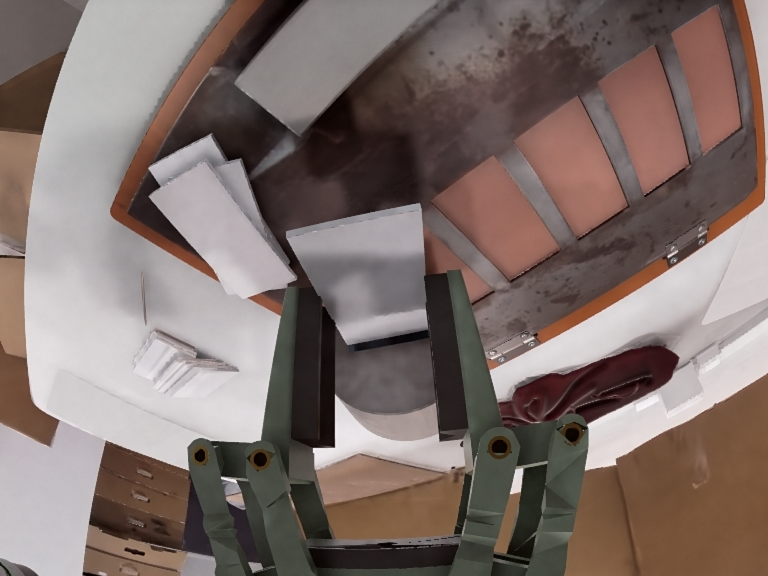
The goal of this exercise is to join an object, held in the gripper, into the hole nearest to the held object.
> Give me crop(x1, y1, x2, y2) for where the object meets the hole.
crop(200, 110, 520, 430)
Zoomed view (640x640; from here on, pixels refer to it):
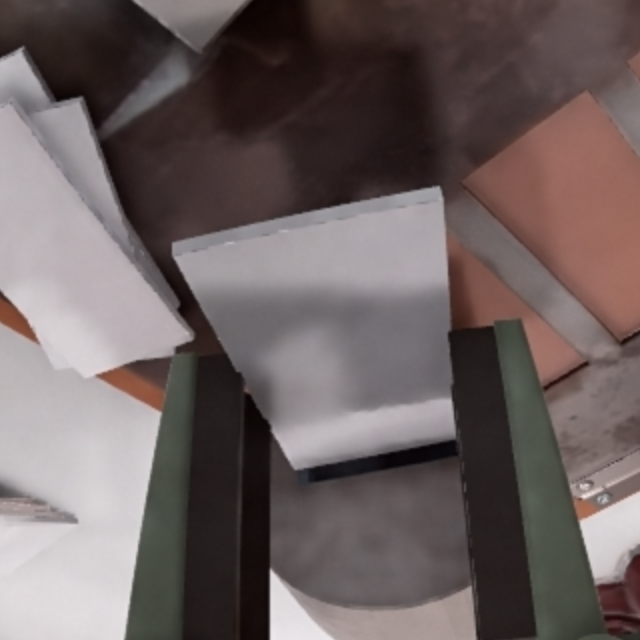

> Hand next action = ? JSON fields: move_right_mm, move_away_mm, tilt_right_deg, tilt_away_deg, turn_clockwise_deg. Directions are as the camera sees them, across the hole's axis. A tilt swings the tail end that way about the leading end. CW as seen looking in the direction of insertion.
{"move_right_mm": 2.6, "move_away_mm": -0.2, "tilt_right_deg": -2, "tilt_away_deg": 13, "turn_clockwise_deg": 3}

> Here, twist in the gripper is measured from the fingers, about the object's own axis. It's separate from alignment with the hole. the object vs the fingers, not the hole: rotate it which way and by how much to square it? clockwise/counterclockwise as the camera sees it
clockwise, 6°

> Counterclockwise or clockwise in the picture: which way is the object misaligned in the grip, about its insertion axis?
counterclockwise

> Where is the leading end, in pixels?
(374, 450)

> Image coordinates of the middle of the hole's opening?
(391, 459)

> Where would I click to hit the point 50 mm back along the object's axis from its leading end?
(336, 324)

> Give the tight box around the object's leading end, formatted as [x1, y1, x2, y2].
[293, 429, 456, 470]

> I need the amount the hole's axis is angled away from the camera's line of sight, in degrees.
36°

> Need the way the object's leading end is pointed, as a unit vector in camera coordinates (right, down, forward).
[0.12, 0.49, 0.86]

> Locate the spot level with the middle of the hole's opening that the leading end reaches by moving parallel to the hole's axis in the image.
(379, 462)
